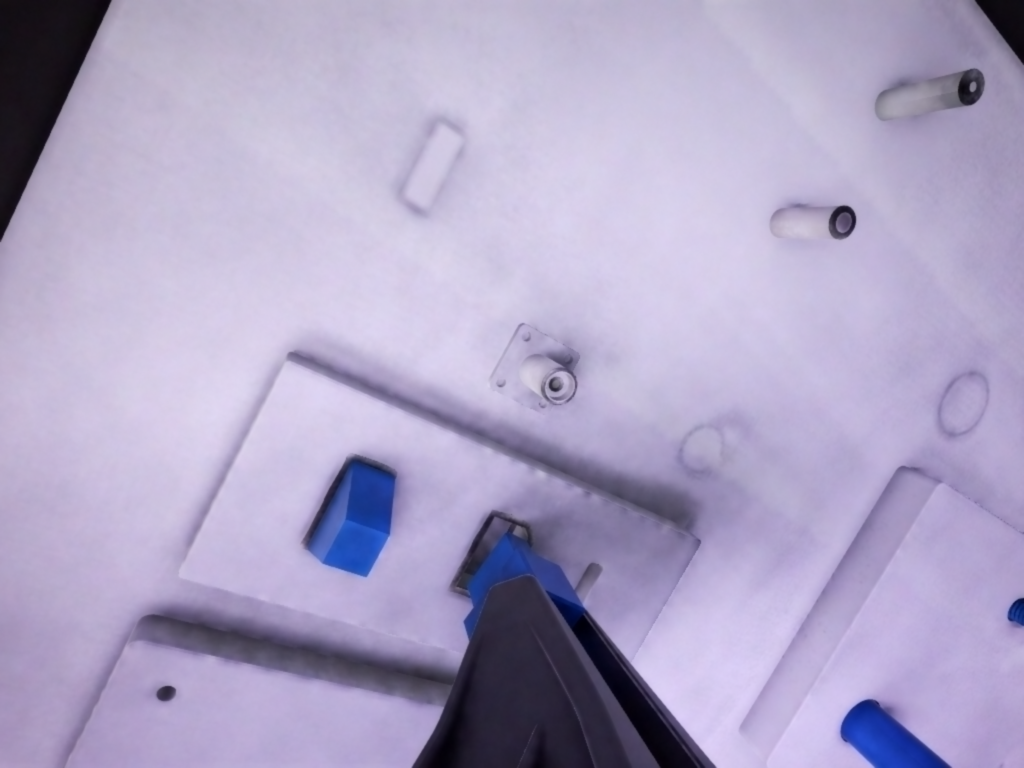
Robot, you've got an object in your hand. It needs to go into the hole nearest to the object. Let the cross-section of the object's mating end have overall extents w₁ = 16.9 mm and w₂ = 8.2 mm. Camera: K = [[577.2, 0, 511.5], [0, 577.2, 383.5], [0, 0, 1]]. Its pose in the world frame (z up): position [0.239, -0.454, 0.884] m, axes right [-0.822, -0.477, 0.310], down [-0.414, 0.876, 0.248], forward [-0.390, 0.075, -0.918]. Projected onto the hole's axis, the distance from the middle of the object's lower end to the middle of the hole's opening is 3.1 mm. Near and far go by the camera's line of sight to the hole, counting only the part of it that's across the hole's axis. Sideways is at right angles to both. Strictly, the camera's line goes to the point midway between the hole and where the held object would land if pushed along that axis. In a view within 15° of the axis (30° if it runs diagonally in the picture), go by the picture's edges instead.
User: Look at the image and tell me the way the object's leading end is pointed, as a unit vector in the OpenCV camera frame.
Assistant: [-0.27, -0.30, 0.92]
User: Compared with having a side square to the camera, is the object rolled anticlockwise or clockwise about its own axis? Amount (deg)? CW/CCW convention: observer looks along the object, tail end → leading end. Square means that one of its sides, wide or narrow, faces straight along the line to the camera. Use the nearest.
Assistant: 35 degrees anticlockwise
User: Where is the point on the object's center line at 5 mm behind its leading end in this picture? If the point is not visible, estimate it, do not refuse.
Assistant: (505, 578)
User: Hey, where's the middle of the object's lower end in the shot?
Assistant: (499, 565)
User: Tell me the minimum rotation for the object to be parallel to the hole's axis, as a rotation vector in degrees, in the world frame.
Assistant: [4, -1, 0]
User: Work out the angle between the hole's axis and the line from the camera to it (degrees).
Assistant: 35
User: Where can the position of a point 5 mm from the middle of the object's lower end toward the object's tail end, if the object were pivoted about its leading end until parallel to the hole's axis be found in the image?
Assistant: (506, 577)
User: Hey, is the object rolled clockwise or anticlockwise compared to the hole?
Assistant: Clockwise
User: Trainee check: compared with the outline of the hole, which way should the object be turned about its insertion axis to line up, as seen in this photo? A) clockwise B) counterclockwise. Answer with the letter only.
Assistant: B
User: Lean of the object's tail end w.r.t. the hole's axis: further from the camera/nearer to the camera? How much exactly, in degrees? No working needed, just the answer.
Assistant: 1 degree further
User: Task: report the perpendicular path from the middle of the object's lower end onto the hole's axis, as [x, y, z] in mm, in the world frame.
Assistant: [0.1, 0.1, 0.0]
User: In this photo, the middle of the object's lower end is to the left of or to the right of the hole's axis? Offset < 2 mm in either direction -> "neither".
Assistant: neither
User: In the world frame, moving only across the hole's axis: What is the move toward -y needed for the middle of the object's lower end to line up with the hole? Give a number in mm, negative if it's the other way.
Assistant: 0
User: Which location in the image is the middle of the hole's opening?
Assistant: (495, 558)
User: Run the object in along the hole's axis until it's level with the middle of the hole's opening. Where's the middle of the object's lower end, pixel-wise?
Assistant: (495, 558)
